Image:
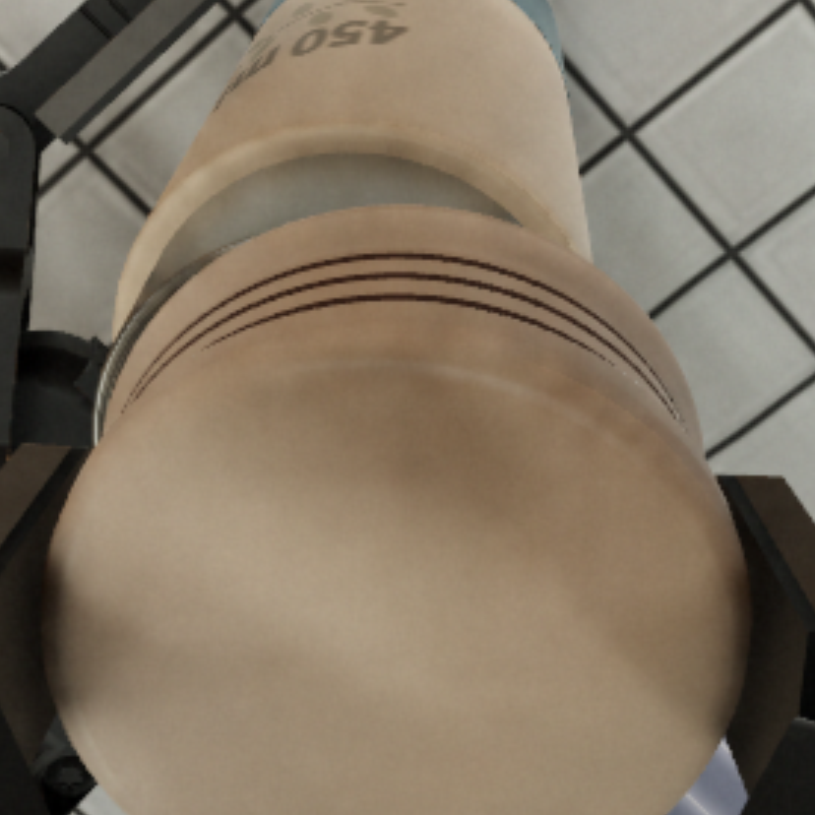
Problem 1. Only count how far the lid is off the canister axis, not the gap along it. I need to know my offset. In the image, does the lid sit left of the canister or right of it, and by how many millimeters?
Right of it, 7.6 mm
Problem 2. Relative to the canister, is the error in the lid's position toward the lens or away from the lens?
Toward the lens
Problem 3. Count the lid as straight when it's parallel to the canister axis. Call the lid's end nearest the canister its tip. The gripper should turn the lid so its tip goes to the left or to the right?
So the tip goes to the right.
